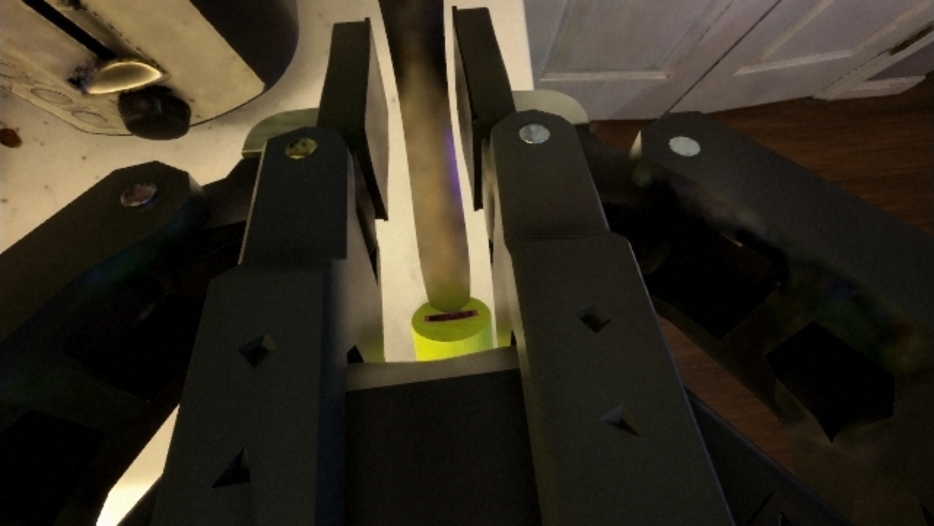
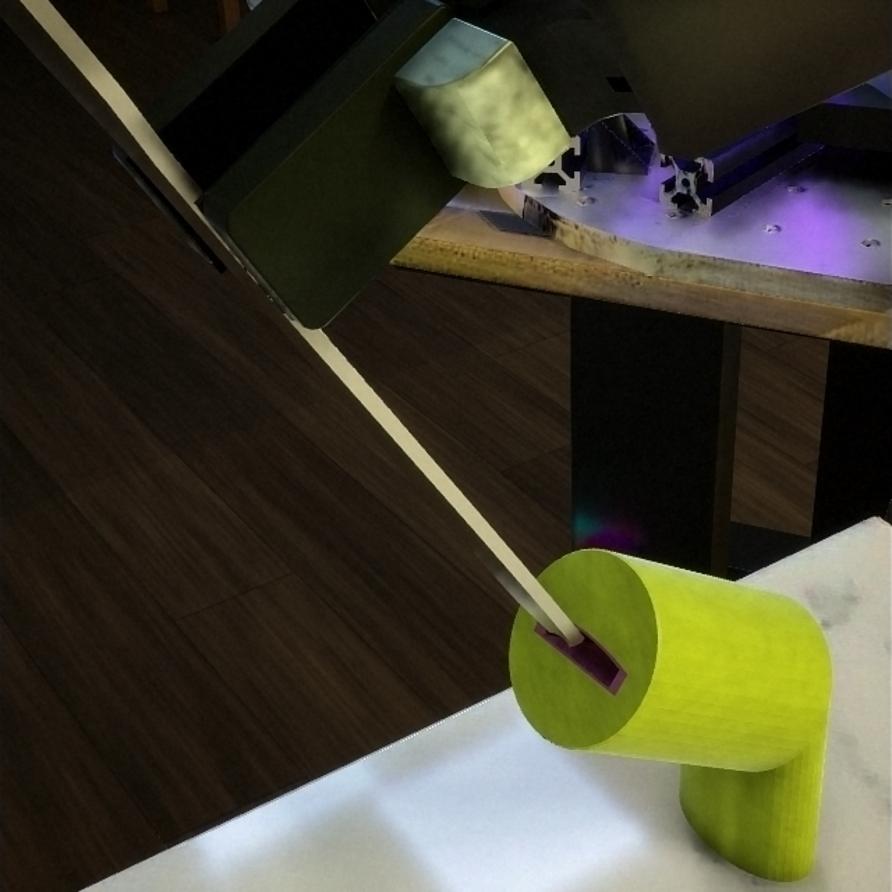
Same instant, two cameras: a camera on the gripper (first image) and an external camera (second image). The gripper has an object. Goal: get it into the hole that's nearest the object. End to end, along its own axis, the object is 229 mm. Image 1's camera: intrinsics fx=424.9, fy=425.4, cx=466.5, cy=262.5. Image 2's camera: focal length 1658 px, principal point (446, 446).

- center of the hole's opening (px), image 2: (580, 647)
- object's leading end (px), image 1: (450, 310)
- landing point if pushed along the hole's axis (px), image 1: (451, 318)
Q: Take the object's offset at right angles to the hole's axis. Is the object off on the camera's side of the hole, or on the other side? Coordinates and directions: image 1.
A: the camera's side
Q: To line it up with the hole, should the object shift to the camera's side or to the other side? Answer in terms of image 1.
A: the other side
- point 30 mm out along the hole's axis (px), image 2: (452, 624)
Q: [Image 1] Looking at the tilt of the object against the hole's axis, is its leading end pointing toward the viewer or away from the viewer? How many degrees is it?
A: 25.3° away
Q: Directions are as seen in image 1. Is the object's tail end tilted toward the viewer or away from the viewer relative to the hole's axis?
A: toward
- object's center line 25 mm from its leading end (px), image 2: (500, 558)
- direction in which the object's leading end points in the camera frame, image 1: [0.04, 0.60, 0.80]
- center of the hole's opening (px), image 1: (451, 316)
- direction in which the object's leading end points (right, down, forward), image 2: [0.46, 0.56, 0.69]
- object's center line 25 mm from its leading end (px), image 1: (446, 275)
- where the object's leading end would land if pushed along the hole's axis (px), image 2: (584, 638)
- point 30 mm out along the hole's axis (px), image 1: (444, 253)
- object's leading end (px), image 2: (567, 635)
